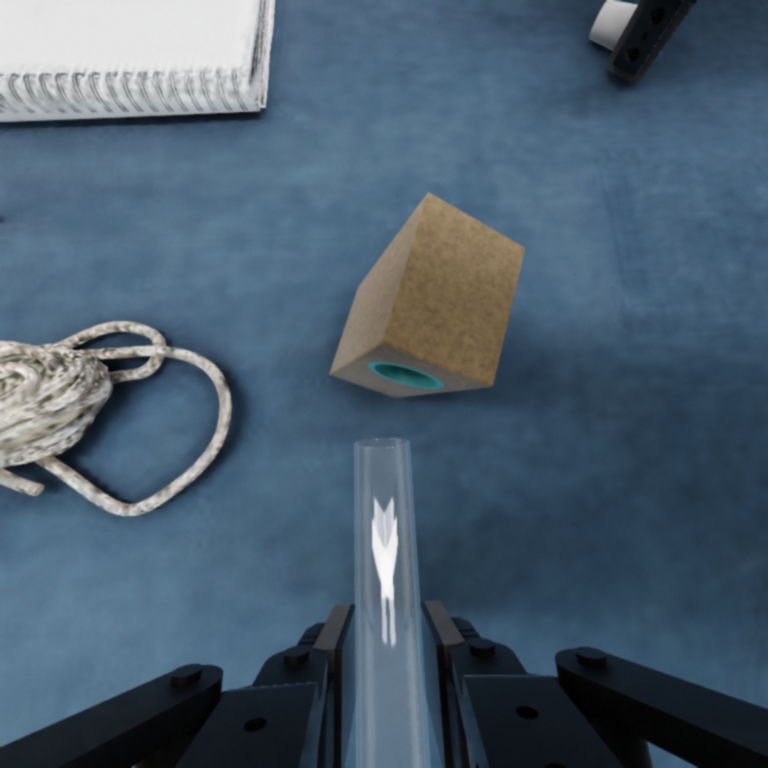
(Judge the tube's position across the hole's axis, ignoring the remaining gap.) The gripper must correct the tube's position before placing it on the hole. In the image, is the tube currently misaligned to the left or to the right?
To the left
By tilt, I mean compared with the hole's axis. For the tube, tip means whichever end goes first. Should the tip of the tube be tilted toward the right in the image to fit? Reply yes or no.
yes
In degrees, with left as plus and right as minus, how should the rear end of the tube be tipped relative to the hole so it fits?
+18°
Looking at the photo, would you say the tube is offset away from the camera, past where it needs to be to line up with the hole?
Yes
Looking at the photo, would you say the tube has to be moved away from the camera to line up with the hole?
No
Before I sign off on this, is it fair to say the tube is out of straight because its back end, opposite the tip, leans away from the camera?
No
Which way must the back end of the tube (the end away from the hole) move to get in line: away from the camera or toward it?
Away from the camera
